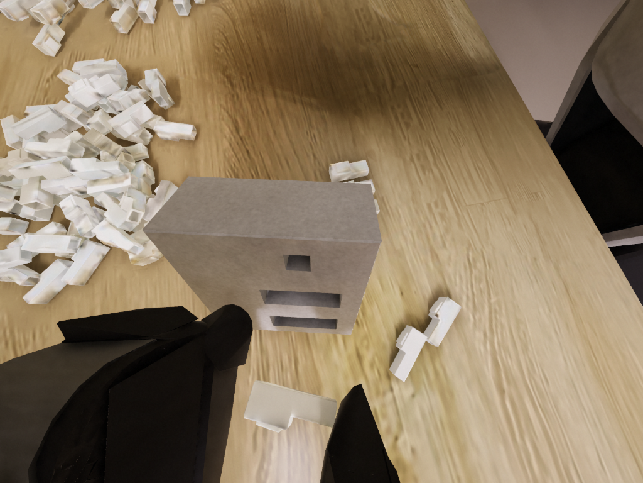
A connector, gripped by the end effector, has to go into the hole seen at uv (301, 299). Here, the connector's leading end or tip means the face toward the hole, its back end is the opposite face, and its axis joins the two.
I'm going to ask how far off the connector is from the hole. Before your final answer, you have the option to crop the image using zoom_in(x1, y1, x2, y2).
zoom_in(210, 260, 430, 480)
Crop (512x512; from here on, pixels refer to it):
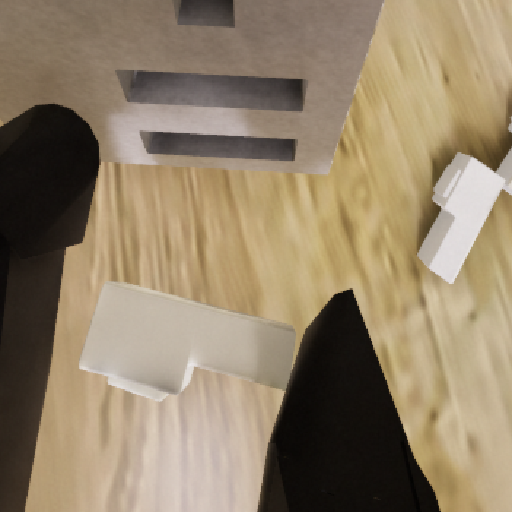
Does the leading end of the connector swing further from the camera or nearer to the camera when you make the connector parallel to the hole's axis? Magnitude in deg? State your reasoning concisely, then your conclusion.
If it were straight, the connector would be seen about 82° from end-on
It's seen about 92° from end-on
Its back end leans 92 - 82 = 10° further from the camera, so its leading end points nearer to the camera
=> 10° further
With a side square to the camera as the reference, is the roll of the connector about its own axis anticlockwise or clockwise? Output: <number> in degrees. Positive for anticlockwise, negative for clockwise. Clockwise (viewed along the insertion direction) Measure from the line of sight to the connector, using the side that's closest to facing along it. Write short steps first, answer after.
Across its leading end, its midline runs from [112, 280] to [295, 327]
Square to the camera, that would run from [110, 280] to [294, 326]
So it's rolled about 6° anticlockwise
=> 6
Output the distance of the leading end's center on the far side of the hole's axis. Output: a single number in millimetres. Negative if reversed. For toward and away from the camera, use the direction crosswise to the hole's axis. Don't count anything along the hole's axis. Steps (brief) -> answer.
Leading end at [201, 303], hole at [213, 91]
Gap along the axis ≈ 23.3 mm
Pushed straight in, it lands at [219, 135]
Its miss has a component of 43.0 px further from the camera
Scale that way ≈ 2.83 px/mm
Offset = 43.0 / 2.83 = 15.2 mm
=> 15.2
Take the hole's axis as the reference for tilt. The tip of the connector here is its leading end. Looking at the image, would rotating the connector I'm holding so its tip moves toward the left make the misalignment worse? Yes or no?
No
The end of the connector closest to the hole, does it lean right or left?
It leans right.
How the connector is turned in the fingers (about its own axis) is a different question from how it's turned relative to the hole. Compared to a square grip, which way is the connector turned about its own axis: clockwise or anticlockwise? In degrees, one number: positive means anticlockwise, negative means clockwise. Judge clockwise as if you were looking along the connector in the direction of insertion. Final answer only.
-1
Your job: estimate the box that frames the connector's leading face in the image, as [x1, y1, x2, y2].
[103, 280, 296, 329]
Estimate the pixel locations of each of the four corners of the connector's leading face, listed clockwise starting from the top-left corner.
[103, 280], [120, 281], [294, 325], [296, 329]
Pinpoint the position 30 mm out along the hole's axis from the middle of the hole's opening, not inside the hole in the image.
[180, 356]
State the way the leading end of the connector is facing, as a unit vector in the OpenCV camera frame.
[0.20, -0.82, 0.54]
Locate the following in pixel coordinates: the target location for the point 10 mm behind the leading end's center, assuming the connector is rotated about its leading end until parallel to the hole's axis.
[191, 402]
